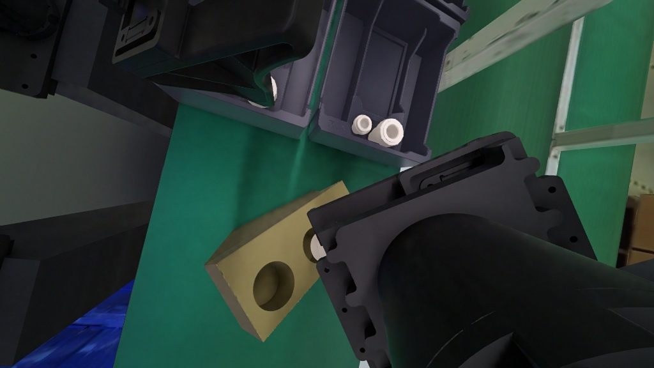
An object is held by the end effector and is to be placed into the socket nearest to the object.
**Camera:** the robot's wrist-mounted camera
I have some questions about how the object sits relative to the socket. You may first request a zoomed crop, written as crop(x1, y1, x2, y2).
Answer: crop(280, 210, 380, 310)
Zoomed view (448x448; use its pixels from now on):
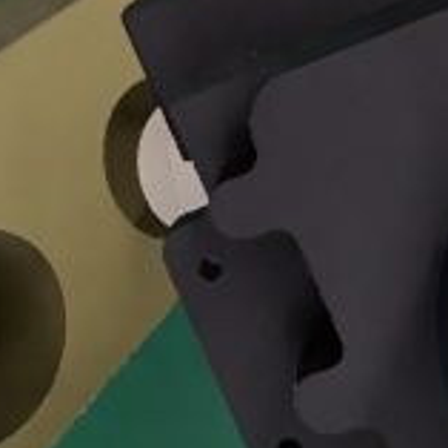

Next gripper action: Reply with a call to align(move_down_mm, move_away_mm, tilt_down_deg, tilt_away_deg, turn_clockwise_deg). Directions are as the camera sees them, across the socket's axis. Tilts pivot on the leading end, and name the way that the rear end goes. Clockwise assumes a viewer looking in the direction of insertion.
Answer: align(-2.7, 2.1, 0, -1, 0)

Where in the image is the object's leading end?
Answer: (187, 163)

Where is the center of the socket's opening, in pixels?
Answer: (169, 154)

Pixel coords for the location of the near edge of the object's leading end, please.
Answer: (136, 172)

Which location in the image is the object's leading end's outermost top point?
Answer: (178, 98)

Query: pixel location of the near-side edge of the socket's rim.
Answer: (103, 164)

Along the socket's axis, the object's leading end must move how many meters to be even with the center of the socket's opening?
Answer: 0.0091 m
